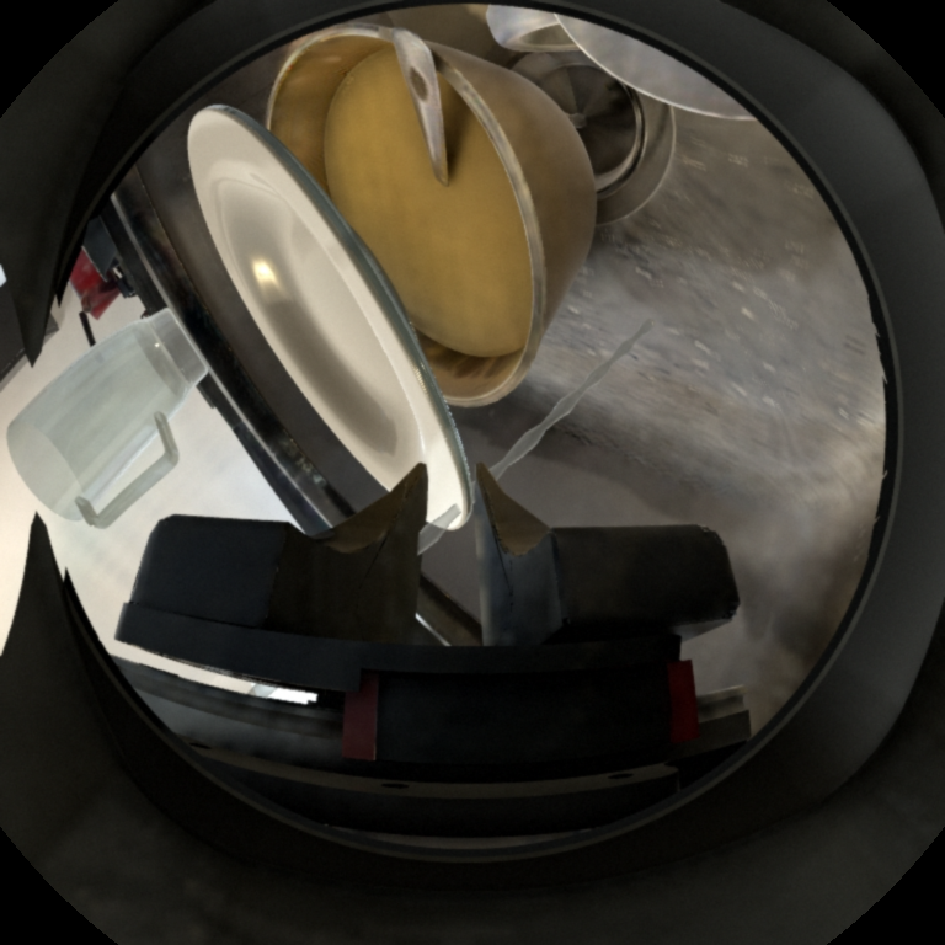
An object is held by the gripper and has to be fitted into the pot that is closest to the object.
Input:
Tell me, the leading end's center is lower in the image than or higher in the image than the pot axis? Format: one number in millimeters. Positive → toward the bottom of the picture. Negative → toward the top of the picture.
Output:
+26.8
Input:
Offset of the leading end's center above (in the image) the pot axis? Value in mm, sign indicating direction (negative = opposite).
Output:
-26.8
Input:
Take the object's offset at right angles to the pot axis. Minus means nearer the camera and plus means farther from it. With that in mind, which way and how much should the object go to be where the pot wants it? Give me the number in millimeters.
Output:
-5.7 mm
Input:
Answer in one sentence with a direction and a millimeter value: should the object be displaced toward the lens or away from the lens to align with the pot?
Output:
It should be displaced 5.7 mm toward the lens.
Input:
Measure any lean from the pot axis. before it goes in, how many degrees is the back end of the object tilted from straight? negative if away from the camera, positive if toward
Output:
-3°
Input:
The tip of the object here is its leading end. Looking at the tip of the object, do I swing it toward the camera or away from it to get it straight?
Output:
Away
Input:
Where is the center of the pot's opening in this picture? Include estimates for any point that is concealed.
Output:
[365, 235]
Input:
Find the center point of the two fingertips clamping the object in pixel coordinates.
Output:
[449, 459]
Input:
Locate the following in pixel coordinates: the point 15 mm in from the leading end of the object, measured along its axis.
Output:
[322, 324]
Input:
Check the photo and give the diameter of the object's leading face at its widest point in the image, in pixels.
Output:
244
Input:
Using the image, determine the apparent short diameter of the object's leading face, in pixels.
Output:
83
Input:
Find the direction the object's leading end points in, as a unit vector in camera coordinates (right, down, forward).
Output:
[0.72, -0.63, 0.31]
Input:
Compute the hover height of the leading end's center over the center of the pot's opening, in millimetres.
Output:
22.5
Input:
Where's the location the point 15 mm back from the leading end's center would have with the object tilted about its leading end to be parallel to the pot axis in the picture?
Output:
[322, 323]
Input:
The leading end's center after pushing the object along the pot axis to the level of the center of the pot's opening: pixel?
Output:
[385, 285]
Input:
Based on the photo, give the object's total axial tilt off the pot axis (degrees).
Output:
3
